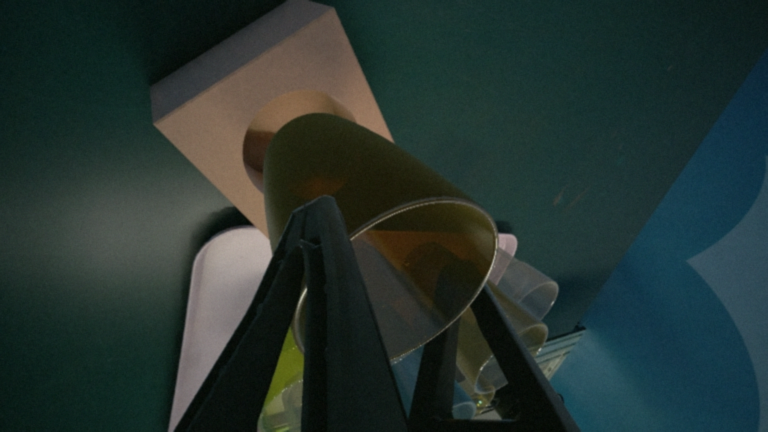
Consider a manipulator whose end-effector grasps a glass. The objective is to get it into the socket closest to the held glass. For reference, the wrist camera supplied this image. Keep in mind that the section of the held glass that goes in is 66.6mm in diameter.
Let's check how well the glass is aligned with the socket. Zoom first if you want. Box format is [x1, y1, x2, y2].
[110, 30, 500, 420]
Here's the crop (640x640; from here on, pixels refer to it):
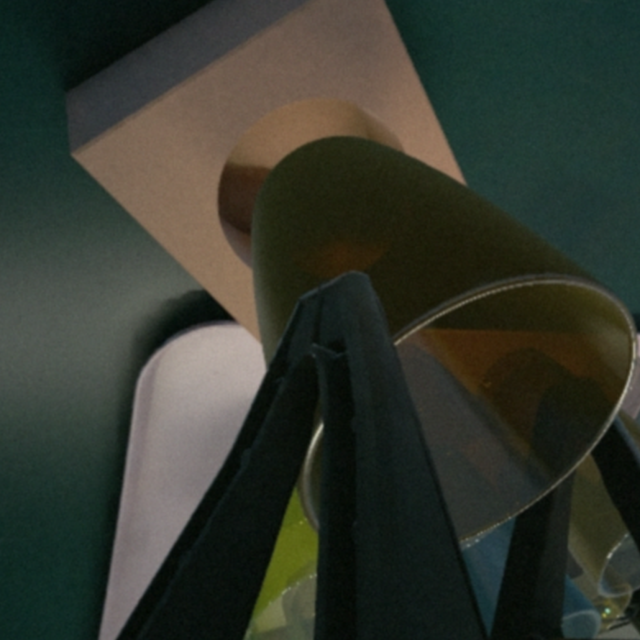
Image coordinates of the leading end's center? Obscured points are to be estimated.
(336, 213)
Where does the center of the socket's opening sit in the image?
(321, 199)
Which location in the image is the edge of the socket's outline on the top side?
(307, 99)
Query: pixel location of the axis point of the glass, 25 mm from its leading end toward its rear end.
(363, 252)
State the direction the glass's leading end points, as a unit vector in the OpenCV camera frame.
[-0.44, -0.56, 0.70]
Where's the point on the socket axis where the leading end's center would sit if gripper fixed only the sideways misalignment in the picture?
(340, 221)
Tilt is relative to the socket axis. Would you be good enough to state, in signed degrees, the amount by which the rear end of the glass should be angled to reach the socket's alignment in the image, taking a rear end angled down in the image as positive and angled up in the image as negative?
-2.9°
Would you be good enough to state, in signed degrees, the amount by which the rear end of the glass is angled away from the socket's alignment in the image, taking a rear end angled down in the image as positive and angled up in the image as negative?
+2.9°
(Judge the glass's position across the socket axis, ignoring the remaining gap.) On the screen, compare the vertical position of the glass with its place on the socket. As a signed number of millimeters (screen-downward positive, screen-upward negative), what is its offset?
-3 mm
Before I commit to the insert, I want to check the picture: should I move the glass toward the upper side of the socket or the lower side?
Move it toward the lower side in the picture.
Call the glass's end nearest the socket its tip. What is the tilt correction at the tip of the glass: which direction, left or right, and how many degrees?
Left, 2.6°
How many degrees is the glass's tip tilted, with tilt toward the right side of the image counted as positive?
2.6°
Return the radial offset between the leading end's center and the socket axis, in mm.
3
